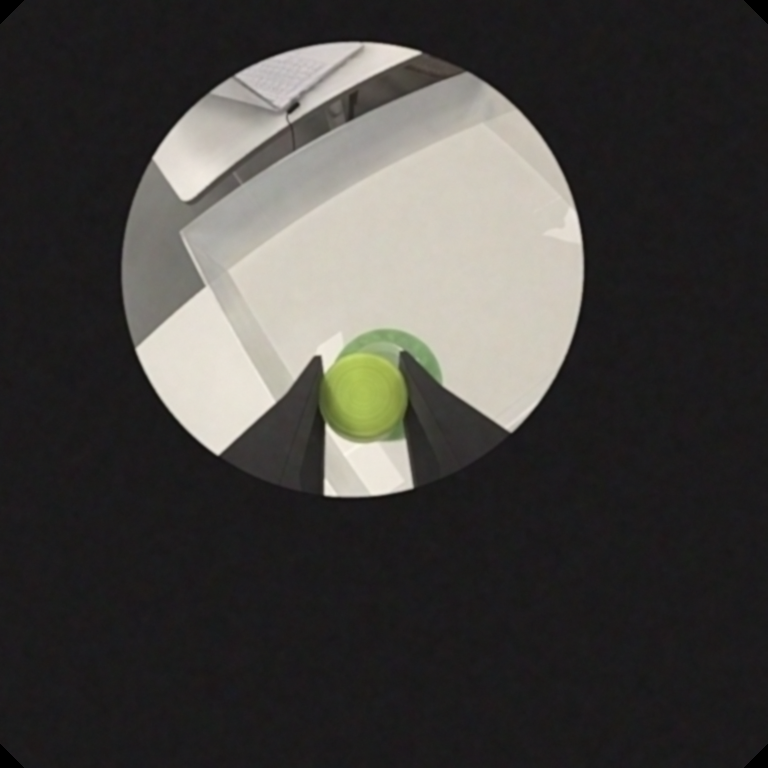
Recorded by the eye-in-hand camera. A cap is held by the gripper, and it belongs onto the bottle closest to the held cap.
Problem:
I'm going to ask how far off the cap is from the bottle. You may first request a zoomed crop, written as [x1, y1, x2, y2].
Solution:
[250, 310, 480, 540]
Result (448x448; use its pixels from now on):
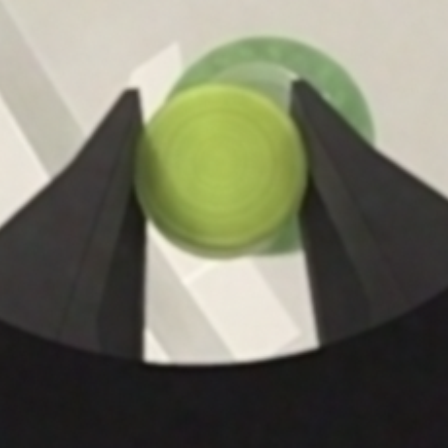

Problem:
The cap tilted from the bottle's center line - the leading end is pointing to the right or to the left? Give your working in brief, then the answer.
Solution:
Leading end at (220, 179)
10 mm back along its center line: (220, 164)
If it were straight, that would be at (213, 175)
The difference has a component of 6.4 px to the right
At about 5.86 px/mm, that's 6.4 / 5.86 = 1.1 mm
Its top leans asin(1.1 / 10) = 6° that way, so its leading end points to the left
Answer: Left

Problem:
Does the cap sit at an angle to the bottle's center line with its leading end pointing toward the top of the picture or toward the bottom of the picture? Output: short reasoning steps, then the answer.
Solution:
Leading end at (220, 179)
10 mm back along its center line: (220, 164)
If it were straight, that would be at (213, 175)
The difference has a component of 10.5 px toward the top of the picture
At about 5.9 px/mm, that's 10.5 / 5.9 = 1.8 mm
Its top leans asin(1.8 / 10) = 10° that way, so its leading end points toward the bottom of the picture
Answer: Down

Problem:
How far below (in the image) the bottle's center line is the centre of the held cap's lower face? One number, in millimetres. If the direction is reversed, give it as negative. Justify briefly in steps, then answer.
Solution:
Leading end at (220, 179), bottle at (251, 120)
Gap along the axis ≈ 19.3 mm
Pushed straight on, it lands at (232, 184)
Its miss has a component of 63.9 px toward the bottom of the picture
Scale that way ≈ 4.72 px/mm
Offset = 63.9 / 4.72 = 13.5 mm
Answer: 13.5
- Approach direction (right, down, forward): [0.07, 0.11, 0.99]
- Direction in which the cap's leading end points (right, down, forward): [-0.04, 0.29, 0.96]
